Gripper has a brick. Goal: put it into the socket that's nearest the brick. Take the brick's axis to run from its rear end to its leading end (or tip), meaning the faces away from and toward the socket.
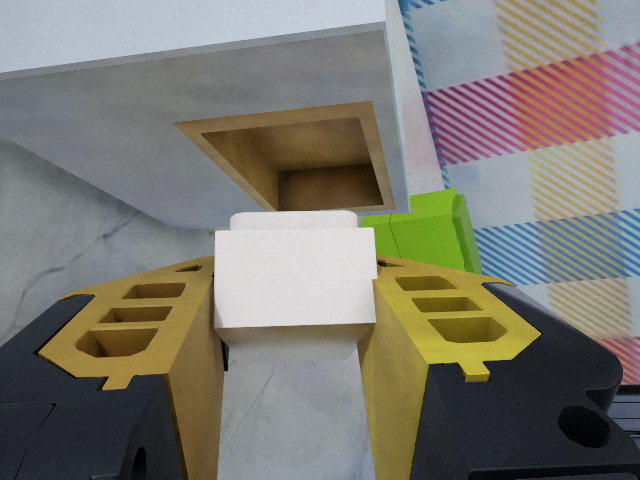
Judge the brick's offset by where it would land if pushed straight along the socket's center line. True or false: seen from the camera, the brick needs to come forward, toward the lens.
False

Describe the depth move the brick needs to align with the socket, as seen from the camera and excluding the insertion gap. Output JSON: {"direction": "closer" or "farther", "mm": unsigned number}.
{"direction": "farther", "mm": 2.9}

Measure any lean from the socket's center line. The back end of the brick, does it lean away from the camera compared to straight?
No

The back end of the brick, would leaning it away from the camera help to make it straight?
Yes

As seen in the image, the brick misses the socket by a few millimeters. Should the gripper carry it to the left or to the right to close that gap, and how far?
To the right, 4.8 mm

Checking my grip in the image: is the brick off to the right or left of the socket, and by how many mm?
Left, 4.8 mm
